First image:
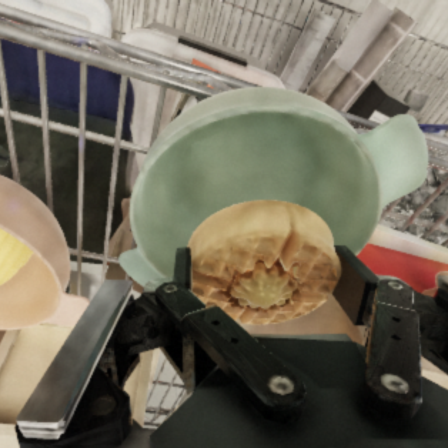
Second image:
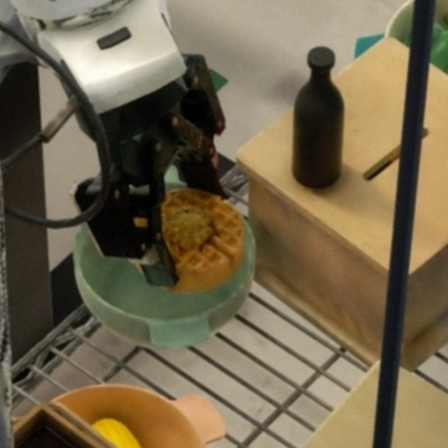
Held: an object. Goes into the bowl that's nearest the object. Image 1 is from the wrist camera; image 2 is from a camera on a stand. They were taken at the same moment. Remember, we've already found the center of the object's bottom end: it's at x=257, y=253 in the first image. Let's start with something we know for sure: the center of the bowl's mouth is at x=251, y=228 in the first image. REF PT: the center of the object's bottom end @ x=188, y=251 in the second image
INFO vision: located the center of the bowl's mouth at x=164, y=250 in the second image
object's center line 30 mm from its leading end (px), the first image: x=264, y=301
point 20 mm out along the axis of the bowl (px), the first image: x=255, y=258
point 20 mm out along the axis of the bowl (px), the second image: x=164, y=230
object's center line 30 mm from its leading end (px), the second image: x=189, y=221
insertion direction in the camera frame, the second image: [0.00, 0.66, 0.75]
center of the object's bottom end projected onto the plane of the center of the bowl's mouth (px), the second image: x=188, y=253
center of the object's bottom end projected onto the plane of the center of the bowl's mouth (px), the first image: x=257, y=250
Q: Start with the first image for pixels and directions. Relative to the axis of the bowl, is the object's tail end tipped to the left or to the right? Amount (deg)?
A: 0°
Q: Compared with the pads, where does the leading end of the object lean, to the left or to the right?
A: right
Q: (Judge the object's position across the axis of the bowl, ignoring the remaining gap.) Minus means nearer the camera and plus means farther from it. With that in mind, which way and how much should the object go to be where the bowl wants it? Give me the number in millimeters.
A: -16 mm
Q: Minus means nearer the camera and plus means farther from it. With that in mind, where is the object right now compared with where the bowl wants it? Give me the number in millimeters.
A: +16 mm
